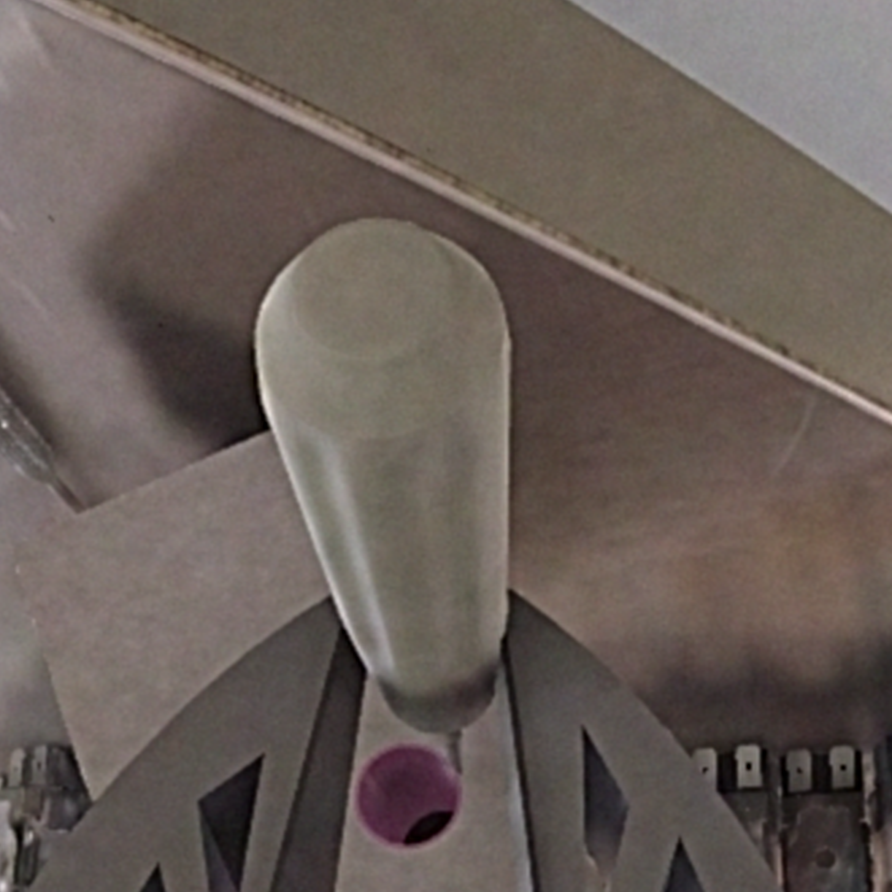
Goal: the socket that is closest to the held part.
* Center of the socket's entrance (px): [407, 795]
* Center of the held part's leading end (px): [456, 770]
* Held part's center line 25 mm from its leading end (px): [445, 712]
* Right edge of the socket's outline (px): [457, 796]
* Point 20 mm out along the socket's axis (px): [382, 756]
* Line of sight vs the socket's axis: 14°

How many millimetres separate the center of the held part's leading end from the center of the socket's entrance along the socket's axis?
Hard to tell from nearly end-on: about 0 to 5 mm. A side view would settle it.
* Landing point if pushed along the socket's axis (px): [457, 773]

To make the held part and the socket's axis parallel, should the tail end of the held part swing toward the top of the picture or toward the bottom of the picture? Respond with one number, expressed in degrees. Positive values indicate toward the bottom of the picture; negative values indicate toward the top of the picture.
1

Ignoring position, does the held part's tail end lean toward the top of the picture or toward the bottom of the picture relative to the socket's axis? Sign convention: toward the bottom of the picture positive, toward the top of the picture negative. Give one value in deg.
-1

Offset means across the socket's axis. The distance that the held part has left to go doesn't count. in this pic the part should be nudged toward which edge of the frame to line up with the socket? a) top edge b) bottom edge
b

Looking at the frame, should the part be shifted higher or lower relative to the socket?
Lower

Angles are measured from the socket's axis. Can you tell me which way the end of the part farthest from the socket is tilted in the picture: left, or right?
Right
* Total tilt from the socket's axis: 3°
